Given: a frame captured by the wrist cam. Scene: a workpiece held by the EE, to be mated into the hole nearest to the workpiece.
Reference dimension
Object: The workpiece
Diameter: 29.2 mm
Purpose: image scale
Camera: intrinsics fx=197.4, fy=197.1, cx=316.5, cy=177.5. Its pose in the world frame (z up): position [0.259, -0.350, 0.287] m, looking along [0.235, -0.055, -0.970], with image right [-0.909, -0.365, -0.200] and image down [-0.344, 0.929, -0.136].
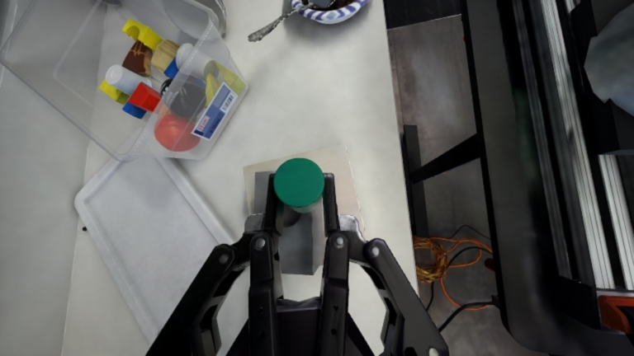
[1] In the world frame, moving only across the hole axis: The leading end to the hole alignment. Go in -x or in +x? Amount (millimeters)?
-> 14.0 mm +x
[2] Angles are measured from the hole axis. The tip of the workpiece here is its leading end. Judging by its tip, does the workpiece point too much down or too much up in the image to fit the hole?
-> down
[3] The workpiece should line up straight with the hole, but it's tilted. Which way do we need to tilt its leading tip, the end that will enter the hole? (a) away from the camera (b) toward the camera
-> b
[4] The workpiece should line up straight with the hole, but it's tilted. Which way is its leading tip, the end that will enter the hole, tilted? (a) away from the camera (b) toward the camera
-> a
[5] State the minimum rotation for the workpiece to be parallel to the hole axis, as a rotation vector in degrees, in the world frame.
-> [-9, 10, 0]
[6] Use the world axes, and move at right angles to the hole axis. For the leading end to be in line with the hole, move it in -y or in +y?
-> +y
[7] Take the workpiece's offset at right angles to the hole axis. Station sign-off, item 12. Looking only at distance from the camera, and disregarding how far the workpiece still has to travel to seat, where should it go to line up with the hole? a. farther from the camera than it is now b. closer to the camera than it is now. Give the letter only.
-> a
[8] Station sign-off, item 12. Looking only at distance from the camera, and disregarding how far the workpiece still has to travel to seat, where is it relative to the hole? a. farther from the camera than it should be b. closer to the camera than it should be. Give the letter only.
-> b
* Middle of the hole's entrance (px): x=284, y=208
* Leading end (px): x=303, y=196
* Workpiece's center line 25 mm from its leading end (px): x=302, y=191
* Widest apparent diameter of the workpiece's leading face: 34 px
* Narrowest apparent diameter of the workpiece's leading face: 33 px
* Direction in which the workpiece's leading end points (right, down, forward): [-0.02, 0.23, 0.97]
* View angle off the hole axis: 21°
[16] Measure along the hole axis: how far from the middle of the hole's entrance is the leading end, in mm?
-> Unclear at this size: roughly 0 to 13 mm. A closer look would settle it.
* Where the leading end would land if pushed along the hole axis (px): x=305, y=196
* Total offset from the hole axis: 22.5 mm
